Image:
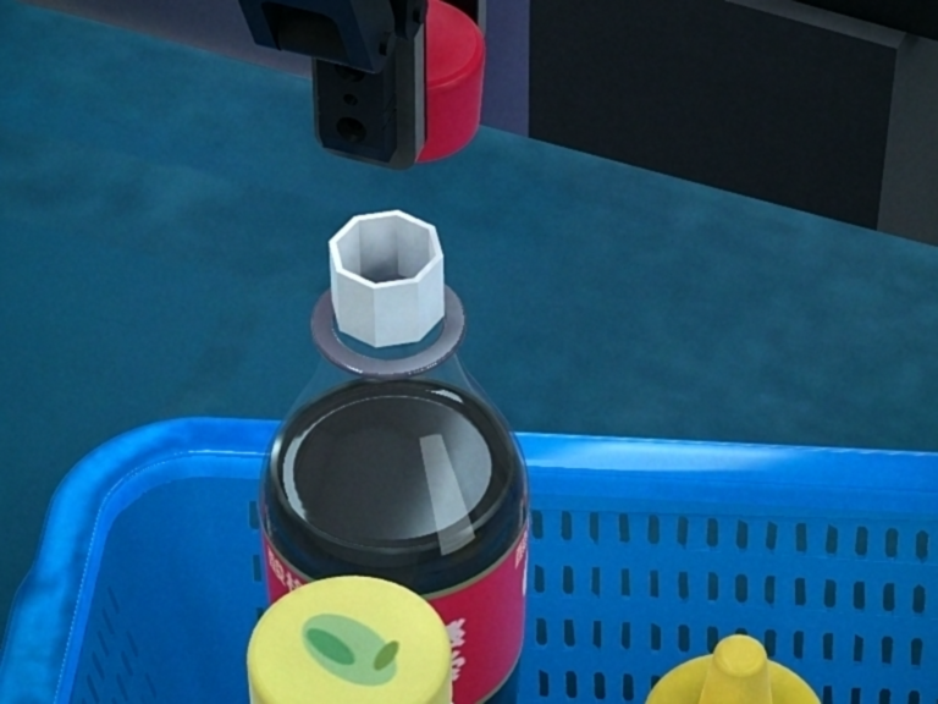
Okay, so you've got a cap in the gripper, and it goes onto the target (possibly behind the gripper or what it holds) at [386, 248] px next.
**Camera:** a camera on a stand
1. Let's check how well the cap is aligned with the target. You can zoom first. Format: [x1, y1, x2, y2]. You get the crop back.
[200, 0, 580, 380]
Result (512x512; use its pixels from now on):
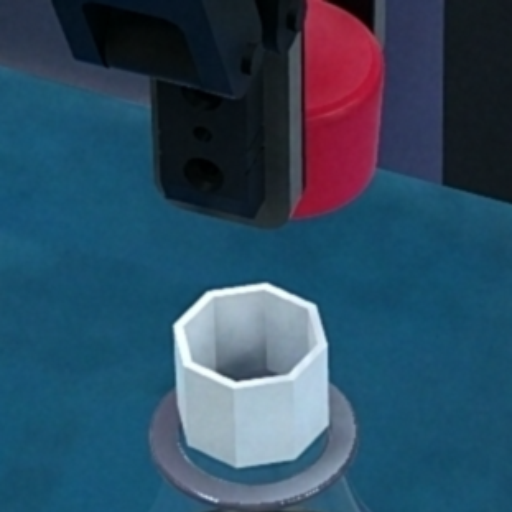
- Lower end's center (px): [279, 152]
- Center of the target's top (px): [250, 335]
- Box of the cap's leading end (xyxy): [182, 88, 376, 218]
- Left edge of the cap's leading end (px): [182, 150]
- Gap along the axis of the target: 32.4 mm
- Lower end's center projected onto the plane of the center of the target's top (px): [283, 306]
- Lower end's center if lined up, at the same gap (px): [245, 181]

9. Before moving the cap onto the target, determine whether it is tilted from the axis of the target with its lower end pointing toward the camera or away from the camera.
Away

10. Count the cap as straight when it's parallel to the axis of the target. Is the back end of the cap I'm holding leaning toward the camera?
Yes.

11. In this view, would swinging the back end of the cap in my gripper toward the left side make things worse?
No

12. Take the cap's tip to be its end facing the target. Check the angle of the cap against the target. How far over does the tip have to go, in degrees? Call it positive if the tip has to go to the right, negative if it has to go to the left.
+4°

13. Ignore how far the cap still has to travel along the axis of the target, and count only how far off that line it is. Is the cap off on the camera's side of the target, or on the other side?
the other side

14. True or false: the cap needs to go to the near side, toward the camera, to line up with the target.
True
